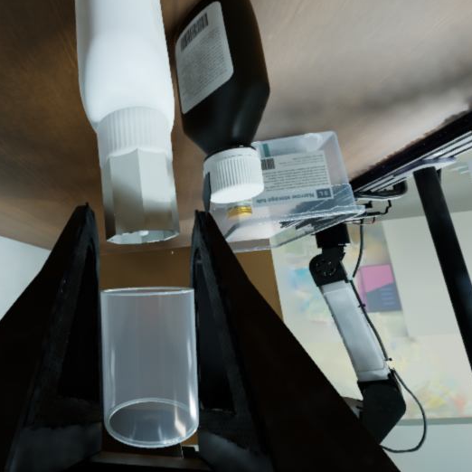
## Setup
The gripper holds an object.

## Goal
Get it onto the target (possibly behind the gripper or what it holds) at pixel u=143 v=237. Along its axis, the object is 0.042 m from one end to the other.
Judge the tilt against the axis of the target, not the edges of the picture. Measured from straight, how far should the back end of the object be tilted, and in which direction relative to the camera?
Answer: 3°, toward the camera
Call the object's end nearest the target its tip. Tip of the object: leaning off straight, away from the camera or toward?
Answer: Toward
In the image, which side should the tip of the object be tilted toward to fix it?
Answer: Left
